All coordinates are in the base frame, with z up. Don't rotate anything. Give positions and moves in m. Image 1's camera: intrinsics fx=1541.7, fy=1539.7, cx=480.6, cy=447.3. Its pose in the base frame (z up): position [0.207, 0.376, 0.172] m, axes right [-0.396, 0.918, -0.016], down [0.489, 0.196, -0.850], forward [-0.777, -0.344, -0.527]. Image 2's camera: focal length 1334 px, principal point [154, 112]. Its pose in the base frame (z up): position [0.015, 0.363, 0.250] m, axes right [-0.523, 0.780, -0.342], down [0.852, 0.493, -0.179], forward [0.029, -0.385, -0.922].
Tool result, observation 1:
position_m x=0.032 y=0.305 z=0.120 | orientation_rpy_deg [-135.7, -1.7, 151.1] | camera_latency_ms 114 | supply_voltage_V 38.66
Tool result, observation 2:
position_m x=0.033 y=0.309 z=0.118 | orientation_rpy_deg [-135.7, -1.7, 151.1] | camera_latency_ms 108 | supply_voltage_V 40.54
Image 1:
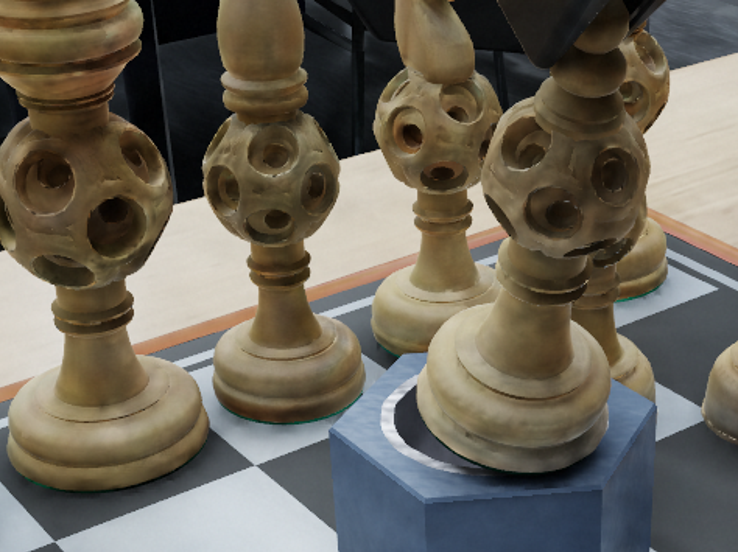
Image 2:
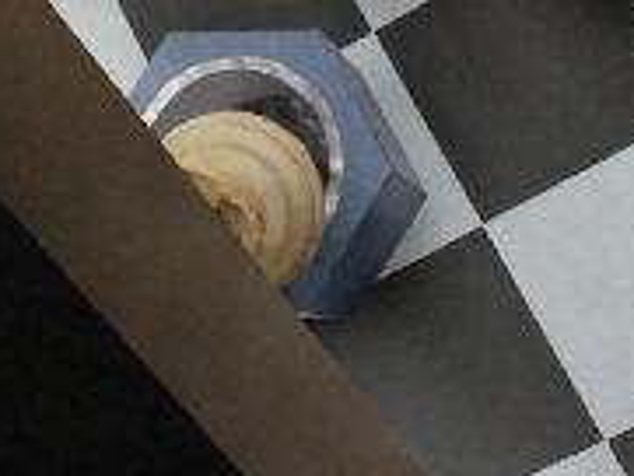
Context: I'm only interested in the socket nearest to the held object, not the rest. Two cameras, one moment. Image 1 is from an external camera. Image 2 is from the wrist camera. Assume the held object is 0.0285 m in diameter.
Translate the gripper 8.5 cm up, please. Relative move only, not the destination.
x=0.000 y=0.000 z=0.085
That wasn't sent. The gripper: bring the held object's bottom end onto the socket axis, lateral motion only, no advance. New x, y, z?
x=0.028 y=0.304 z=0.118
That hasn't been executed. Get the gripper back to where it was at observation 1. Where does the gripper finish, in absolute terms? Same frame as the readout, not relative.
x=0.032 y=0.305 z=0.120
